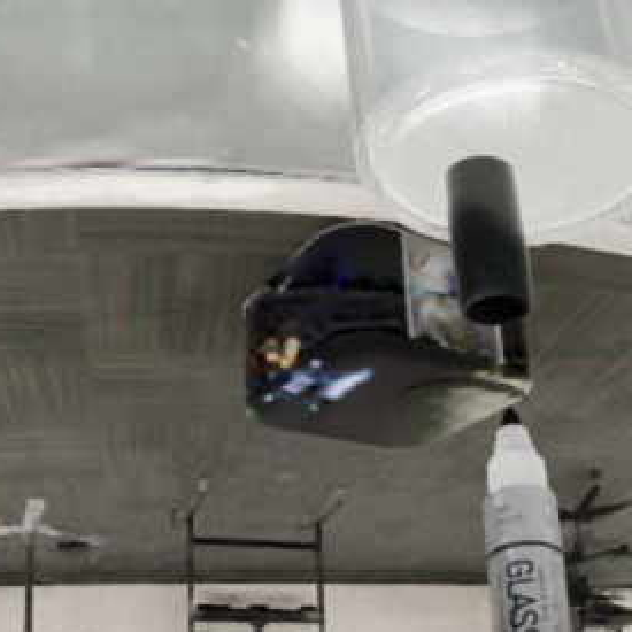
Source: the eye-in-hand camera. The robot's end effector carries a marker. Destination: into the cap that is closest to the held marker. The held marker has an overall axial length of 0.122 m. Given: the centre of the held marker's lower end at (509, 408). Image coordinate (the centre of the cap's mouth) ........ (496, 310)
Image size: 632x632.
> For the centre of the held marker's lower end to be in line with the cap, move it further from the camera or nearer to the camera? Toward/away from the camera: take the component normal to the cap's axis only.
nearer
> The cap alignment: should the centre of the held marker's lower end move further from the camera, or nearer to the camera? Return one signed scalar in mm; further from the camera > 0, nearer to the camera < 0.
-9.8
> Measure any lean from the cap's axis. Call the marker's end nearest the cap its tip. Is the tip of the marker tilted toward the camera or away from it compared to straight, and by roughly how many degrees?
Away from the camera, 12.5°
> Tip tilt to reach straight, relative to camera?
12.5° toward the camera.
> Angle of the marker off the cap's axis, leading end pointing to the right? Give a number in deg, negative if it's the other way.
-0.8
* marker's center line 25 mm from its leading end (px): (520, 506)
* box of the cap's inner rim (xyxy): [466, 295, 526, 323]
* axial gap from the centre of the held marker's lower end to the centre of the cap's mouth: 20.1 mm
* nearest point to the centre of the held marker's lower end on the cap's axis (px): (505, 391)
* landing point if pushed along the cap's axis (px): (500, 329)
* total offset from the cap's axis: 9.8 mm
